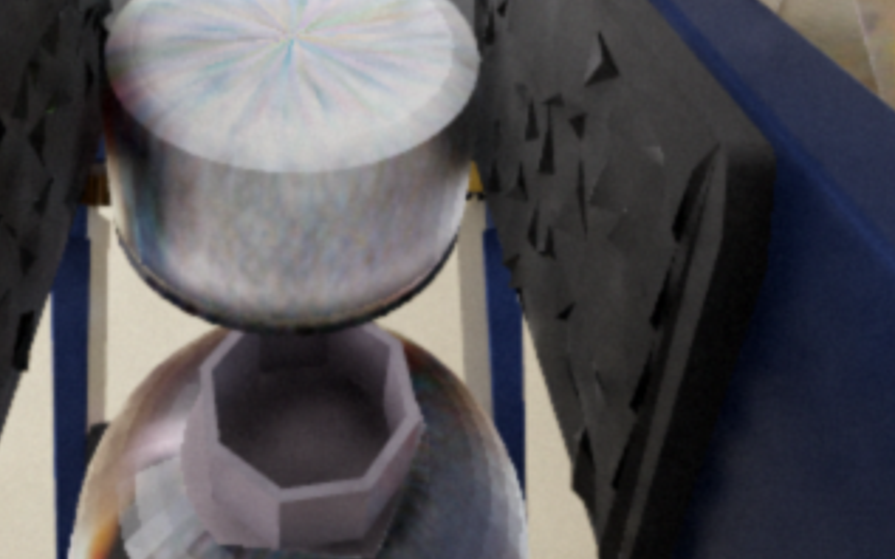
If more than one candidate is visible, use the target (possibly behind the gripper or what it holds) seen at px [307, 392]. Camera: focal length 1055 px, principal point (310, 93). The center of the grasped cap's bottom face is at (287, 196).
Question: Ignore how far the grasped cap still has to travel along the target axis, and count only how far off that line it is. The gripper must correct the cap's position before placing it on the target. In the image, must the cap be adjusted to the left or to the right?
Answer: To the right
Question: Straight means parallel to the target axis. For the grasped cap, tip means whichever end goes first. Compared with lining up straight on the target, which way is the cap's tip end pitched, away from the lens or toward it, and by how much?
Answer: Toward the lens, 8.2°
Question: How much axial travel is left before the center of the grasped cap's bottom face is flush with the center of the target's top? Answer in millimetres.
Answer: 37.1 mm
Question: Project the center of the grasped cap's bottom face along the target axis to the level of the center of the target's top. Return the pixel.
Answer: (283, 384)
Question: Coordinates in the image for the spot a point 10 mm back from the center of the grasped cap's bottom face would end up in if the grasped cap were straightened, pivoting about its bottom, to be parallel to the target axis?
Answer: (289, 126)
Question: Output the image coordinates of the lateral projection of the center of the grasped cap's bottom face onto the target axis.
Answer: (318, 204)
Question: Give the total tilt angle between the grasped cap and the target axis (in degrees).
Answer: 8.2 degrees
